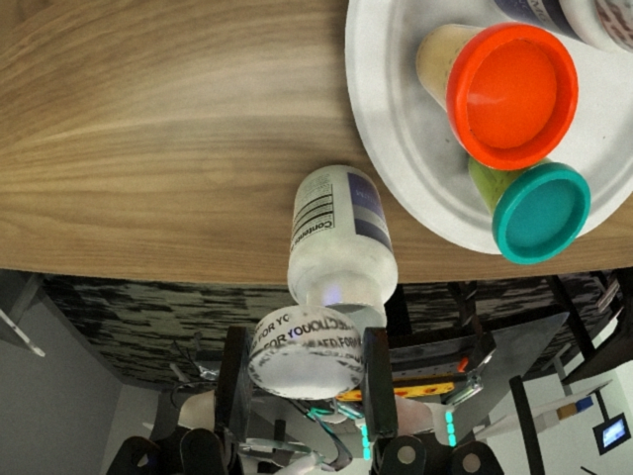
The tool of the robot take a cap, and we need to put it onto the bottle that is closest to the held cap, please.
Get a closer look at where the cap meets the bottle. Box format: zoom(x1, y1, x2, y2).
zoom(180, 200, 440, 460)
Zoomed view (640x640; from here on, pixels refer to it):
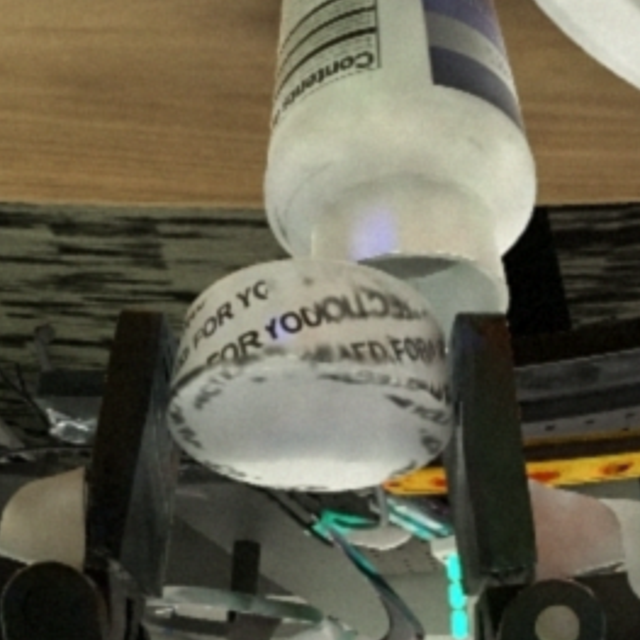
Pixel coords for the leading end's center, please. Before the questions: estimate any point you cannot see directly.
x=313, y=335
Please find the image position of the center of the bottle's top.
x=407, y=311
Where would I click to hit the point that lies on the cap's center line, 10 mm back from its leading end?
x=310, y=392
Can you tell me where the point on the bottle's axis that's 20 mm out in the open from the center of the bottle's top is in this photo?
x=414, y=432
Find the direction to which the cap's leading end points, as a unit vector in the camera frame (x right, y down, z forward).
[0.02, -0.59, 0.80]
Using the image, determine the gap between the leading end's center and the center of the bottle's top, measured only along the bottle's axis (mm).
4
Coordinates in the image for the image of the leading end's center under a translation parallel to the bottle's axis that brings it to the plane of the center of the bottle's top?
x=314, y=314
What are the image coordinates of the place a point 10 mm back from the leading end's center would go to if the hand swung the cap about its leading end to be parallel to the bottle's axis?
x=312, y=395
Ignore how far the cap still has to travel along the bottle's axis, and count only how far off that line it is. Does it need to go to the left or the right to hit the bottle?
right
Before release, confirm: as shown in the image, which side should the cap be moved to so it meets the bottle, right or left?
Right
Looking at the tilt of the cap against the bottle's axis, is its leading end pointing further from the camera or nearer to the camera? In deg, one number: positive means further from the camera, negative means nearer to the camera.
5
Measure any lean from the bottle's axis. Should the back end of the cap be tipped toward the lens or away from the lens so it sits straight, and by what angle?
Away from the lens, 5°
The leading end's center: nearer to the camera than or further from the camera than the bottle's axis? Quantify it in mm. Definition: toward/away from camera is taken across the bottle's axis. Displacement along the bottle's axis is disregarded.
1 mm further
